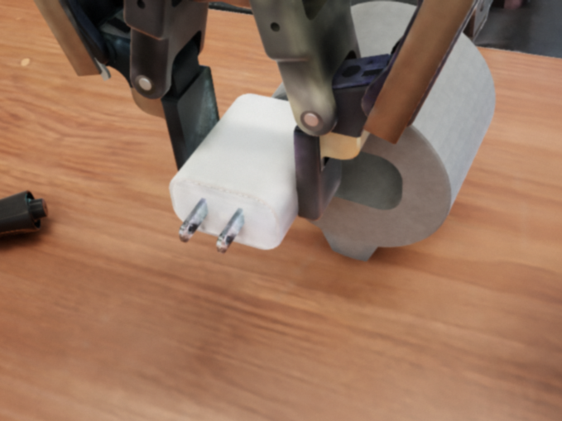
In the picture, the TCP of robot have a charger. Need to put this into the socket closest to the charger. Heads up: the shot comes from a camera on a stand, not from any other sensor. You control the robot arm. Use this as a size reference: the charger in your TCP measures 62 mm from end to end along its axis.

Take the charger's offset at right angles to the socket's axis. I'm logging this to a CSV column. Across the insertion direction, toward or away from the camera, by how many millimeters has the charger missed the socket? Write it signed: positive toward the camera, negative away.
6.4
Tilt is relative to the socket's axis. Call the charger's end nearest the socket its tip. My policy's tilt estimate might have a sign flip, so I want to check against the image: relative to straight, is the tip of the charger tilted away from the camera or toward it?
The tip is tilted away from the camera.
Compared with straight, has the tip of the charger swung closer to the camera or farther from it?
farther
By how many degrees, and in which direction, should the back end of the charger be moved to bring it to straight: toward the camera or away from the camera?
6°, away from the camera
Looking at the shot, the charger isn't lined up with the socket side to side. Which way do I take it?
Right
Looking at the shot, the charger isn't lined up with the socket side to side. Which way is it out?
Left
